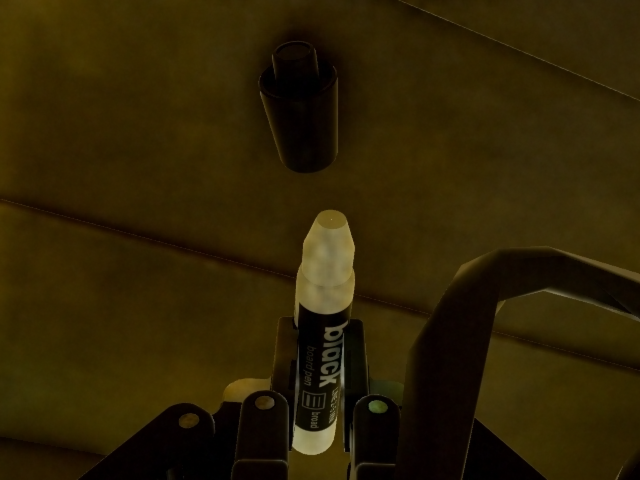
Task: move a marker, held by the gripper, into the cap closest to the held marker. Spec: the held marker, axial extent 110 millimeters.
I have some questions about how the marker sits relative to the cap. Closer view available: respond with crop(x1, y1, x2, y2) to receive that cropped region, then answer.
crop(190, 110, 480, 400)
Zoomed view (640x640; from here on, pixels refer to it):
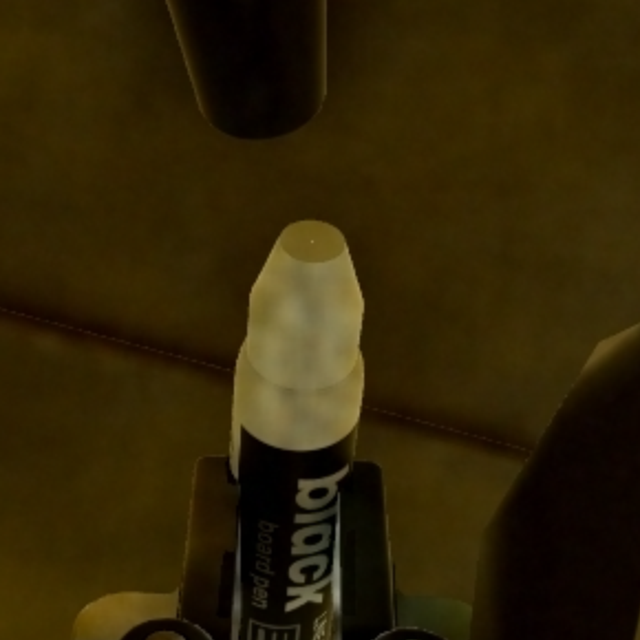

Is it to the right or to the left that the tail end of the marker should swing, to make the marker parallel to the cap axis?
Right

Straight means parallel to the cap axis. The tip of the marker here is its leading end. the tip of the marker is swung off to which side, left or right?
right

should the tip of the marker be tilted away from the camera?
no

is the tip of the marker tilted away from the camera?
yes

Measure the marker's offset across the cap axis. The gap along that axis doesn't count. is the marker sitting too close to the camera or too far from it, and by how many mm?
too close to the camera, 13 mm

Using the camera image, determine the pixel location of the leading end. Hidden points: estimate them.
(312, 241)

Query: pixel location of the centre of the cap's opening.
(262, 97)

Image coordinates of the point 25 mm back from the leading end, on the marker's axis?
(298, 384)

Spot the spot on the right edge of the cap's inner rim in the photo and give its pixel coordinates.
(323, 89)

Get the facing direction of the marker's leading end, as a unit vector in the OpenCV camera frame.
[0.06, -0.74, -0.67]

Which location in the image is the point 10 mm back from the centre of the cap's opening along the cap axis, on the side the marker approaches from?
(272, 159)

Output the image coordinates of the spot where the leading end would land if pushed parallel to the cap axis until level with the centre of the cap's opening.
(302, 165)

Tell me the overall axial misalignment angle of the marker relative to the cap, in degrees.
10.8°
